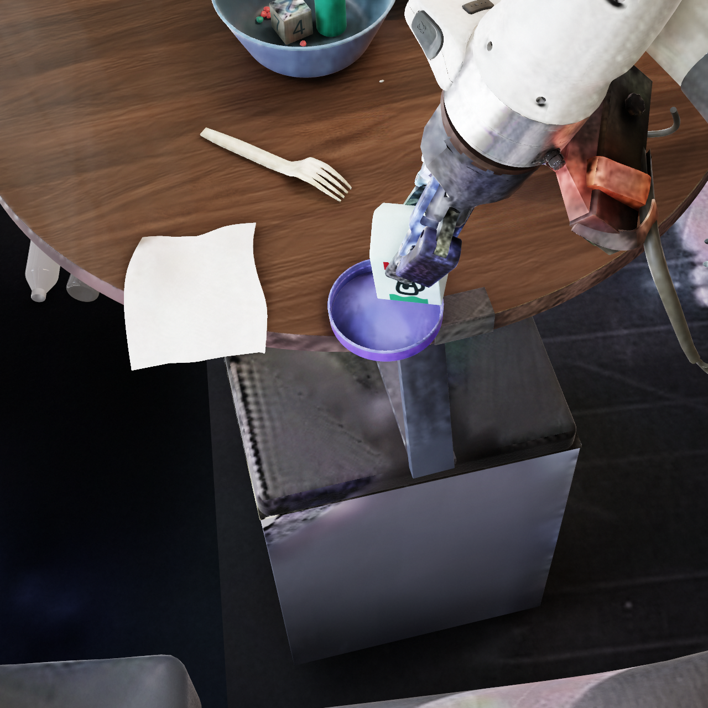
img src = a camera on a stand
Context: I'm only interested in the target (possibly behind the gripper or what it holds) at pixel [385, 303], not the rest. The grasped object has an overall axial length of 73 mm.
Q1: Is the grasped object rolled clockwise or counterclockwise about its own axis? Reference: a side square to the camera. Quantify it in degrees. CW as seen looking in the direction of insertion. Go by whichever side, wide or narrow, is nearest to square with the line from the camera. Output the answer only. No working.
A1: clockwise, 18°
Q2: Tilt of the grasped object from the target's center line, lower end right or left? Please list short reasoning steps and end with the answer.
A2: Lower end at (415, 275)
50 mm back along its center line: (409, 236)
If it were straight, that would be at (416, 235)
The difference has a component of 6.7 px left
At about 1.35 px/mm, that's 6.7 / 1.35 = 5.0 mm
Its top leans asin(5.0 / 50) = 6° that way, so its lower end points right
Final answer: right
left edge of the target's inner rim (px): (329, 304)
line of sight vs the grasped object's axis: 36°
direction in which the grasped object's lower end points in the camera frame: [0.13, 0.53, 0.84]
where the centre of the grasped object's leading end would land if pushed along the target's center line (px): (414, 304)
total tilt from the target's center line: 6°
